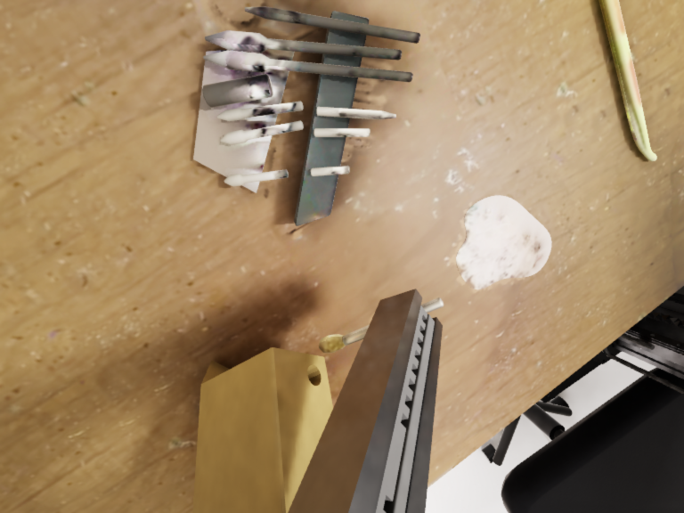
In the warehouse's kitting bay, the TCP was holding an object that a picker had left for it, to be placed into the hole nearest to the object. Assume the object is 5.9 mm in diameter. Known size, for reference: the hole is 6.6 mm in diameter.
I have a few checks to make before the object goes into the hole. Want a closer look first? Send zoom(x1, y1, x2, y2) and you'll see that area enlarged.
zoom(260, 290, 360, 390)
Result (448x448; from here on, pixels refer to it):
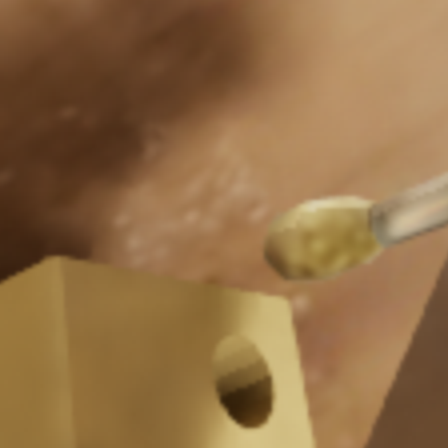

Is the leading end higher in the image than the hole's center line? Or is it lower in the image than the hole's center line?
Higher

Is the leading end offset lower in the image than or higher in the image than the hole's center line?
Higher

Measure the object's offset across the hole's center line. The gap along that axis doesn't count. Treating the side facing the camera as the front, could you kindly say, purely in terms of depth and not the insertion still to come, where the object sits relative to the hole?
Behind it

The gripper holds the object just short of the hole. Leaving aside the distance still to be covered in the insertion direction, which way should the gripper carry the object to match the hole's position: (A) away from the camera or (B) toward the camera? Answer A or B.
B

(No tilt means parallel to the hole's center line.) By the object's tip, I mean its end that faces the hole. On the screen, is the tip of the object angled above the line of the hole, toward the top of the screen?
Yes

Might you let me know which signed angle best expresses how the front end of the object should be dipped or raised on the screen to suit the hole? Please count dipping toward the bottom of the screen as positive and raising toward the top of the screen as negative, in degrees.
+3°

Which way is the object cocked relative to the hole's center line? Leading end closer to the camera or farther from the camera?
Farther

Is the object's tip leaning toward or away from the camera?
It's leaning away from the camera.

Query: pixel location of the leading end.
(274, 256)

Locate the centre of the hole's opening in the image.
(244, 381)

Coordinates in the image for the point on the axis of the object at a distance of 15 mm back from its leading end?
(426, 195)

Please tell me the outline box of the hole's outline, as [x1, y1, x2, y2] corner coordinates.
[212, 335, 274, 429]

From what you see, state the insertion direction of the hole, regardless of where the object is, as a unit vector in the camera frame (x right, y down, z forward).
[-0.78, 0.48, 0.39]

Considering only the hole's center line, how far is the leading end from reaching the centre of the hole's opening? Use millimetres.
2 mm

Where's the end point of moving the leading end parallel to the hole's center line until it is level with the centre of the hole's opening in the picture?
(258, 263)

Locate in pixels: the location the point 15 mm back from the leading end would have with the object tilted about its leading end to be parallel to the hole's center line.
(428, 182)

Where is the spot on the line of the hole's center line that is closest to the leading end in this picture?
(260, 373)
